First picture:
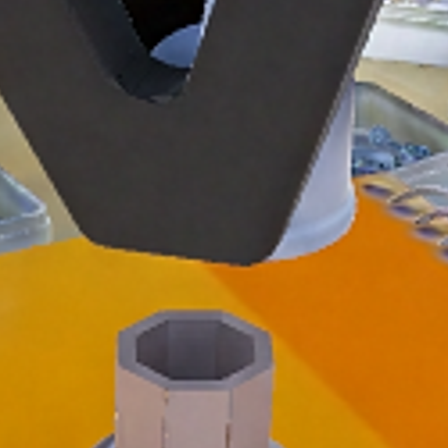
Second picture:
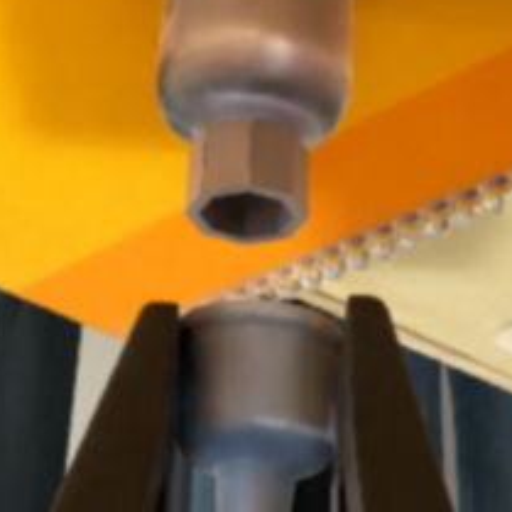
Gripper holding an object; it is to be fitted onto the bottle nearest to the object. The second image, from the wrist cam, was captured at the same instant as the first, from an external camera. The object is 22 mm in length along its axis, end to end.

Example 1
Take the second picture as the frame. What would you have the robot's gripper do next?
Move the object 1.7 mm left and 2.7 mm to the near side. Then guide it straight on.
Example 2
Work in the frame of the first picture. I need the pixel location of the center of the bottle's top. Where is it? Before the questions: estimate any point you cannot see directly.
[196, 349]
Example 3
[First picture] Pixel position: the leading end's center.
[243, 211]
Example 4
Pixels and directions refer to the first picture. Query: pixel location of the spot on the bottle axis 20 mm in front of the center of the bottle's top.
[206, 122]
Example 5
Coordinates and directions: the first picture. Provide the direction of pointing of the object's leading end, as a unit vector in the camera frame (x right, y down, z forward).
[-0.10, 0.90, 0.43]
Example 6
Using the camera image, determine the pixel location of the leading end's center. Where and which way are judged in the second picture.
[258, 333]
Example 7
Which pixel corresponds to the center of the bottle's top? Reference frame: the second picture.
[246, 216]
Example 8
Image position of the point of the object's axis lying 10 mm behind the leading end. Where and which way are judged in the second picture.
[254, 427]
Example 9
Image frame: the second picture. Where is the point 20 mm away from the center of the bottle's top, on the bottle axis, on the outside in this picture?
[238, 395]
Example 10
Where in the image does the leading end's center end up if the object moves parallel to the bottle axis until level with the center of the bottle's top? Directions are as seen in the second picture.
[261, 229]
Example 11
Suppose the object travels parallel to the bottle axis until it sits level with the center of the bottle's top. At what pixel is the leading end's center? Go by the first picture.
[235, 345]
